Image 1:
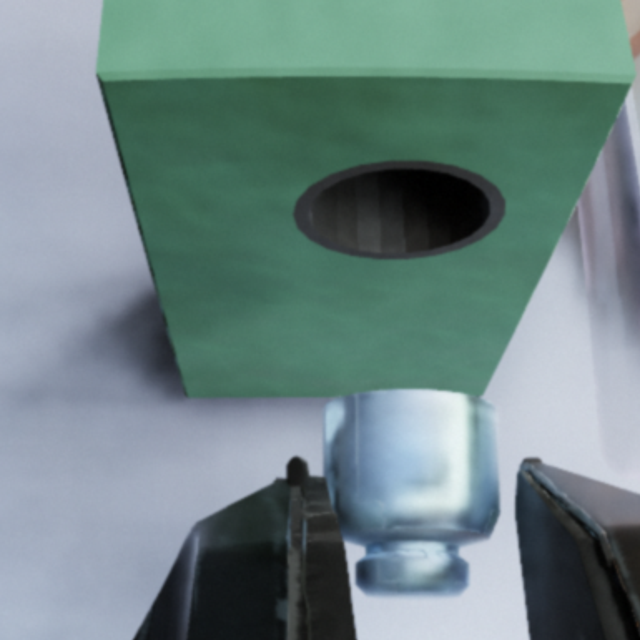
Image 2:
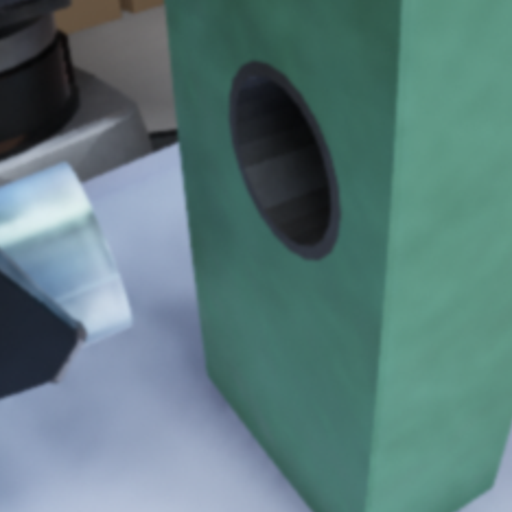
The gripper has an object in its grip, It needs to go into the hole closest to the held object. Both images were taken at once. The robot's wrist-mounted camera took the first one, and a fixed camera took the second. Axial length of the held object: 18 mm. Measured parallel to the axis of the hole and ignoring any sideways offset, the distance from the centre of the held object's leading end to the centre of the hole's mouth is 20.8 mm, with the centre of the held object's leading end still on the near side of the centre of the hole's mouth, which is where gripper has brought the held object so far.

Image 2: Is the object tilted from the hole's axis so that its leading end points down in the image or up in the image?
Up
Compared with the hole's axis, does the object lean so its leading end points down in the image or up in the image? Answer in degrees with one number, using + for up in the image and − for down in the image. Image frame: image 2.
3
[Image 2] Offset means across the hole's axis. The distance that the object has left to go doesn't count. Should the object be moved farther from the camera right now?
No
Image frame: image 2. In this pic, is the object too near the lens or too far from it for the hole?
Too far
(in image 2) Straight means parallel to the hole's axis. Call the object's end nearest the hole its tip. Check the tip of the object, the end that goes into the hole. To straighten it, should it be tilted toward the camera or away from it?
Away from it
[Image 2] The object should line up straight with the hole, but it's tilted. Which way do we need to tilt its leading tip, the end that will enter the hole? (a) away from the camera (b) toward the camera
a
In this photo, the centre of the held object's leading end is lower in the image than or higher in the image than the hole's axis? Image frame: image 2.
Lower
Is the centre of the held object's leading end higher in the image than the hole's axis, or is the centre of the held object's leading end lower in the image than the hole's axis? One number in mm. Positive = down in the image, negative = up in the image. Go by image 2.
1.6
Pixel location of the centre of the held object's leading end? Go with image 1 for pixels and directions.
[410, 409]
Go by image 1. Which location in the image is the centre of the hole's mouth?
[399, 214]
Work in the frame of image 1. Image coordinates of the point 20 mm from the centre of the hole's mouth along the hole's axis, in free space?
[409, 395]
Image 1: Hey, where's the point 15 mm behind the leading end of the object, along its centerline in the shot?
[412, 561]
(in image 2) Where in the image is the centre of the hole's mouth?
[279, 162]
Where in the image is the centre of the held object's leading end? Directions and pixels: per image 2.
[97, 243]
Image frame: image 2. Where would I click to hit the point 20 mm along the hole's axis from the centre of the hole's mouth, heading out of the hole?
[101, 224]
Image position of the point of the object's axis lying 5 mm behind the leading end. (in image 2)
[50, 263]
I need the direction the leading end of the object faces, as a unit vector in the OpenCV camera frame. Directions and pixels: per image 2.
[0.85, -0.34, 0.39]
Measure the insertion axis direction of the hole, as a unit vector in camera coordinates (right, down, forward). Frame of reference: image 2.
[0.85, -0.29, 0.44]
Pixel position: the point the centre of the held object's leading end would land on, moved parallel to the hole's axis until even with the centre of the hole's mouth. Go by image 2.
[281, 177]
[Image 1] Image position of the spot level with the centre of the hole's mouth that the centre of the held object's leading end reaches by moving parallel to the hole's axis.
[400, 222]
